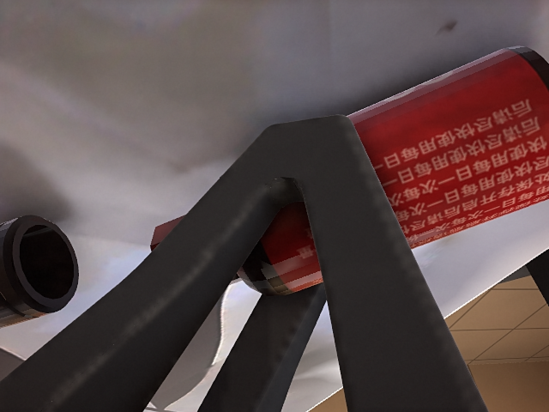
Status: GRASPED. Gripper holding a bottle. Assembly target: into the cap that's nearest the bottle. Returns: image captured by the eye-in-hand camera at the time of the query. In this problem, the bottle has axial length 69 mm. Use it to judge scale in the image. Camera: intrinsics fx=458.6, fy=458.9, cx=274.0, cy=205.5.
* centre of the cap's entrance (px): (48, 261)

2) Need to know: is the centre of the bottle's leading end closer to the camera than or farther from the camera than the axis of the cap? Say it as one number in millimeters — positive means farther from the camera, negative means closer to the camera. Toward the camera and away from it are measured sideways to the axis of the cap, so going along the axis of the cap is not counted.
0.5
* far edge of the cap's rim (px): (71, 255)
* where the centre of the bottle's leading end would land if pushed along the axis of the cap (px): (61, 297)

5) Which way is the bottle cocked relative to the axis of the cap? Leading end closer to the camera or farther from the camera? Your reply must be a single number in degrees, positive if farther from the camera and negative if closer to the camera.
1

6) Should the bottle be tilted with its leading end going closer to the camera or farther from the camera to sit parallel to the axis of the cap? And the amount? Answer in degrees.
closer, 1 degree
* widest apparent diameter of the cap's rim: 77 px
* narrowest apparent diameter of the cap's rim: 51 px

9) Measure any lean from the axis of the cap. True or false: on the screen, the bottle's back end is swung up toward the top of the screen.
True

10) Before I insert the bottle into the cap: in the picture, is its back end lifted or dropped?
Lifted
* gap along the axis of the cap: 24.3 mm
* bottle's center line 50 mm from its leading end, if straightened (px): (438, 183)
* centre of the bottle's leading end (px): (172, 263)
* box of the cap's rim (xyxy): [19, 224, 73, 299]
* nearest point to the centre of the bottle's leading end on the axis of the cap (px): (160, 225)
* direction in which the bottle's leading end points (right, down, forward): [-0.91, 0.37, 0.18]
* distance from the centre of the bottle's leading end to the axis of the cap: 7.5 mm
